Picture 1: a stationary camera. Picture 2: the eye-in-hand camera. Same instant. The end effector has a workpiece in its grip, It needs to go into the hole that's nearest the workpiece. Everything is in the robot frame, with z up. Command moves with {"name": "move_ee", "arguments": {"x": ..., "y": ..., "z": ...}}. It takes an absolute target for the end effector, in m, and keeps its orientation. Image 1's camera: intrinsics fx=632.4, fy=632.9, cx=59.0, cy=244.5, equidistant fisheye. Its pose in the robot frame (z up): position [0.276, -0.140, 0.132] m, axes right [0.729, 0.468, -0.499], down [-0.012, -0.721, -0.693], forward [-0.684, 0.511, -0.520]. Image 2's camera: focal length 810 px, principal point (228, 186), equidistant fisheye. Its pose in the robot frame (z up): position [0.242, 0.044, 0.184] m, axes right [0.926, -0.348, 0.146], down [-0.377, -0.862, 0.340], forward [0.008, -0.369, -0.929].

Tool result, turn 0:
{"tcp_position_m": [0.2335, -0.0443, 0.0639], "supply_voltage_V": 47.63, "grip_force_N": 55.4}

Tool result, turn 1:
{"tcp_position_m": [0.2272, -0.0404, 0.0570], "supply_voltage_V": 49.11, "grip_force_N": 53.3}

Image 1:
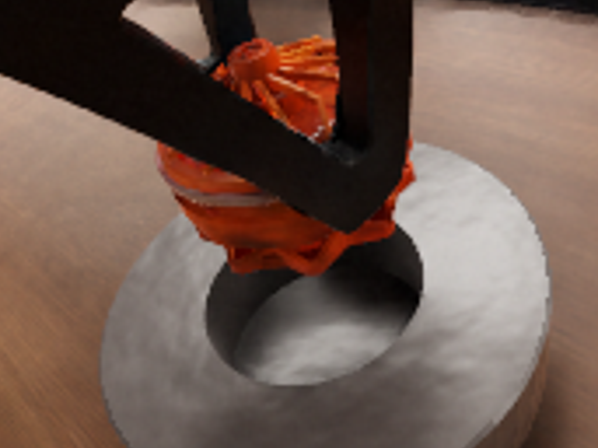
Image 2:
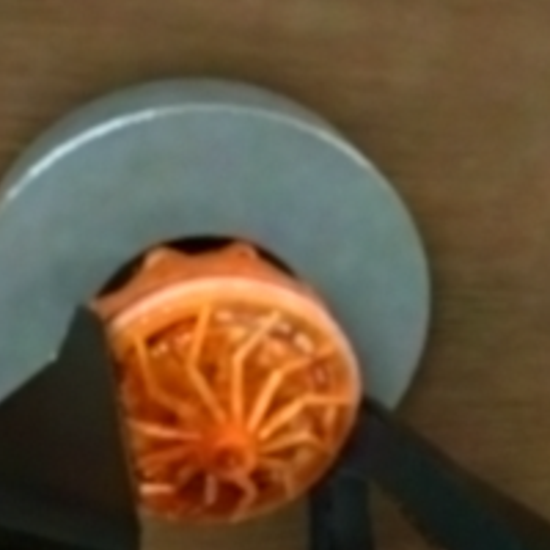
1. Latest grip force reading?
53.3 N

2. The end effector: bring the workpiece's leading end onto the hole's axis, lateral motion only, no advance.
{"name": "move_ee", "arguments": {"x": 0.2256, "y": -0.0497, "z": 0.0570}}
